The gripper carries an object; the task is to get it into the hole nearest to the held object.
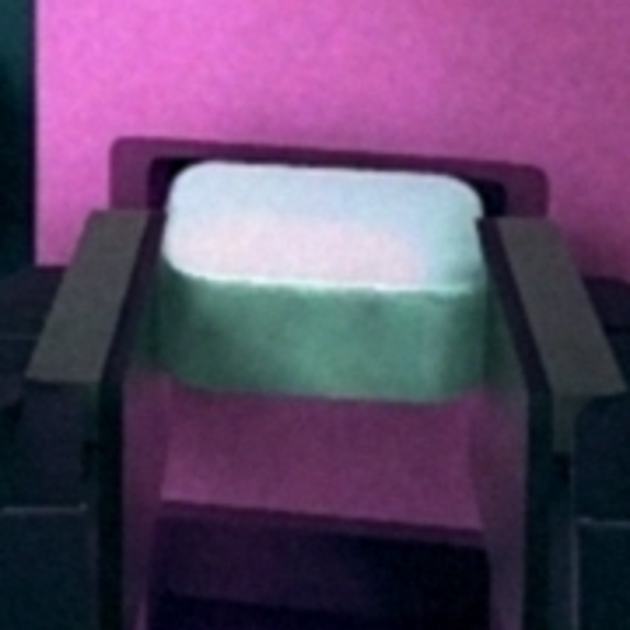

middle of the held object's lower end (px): (323, 219)
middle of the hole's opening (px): (323, 248)
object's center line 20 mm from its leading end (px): (320, 328)
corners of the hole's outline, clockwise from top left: (148, 154), (507, 180), (501, 342), (147, 313)
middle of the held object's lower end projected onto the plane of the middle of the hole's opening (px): (328, 202)
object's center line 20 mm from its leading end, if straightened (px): (296, 326)

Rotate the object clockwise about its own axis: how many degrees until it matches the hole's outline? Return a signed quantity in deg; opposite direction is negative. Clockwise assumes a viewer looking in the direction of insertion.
-1

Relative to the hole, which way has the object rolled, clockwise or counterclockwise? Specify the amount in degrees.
clockwise, 1°

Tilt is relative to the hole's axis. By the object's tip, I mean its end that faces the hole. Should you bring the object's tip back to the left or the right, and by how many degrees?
The right, 5°

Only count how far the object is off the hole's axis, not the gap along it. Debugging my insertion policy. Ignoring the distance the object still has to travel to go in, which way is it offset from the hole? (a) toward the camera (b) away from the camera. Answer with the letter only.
a

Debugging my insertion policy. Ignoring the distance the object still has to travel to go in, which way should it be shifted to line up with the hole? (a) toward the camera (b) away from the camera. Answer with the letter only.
b

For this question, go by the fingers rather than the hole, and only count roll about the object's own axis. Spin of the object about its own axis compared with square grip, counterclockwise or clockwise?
clockwise
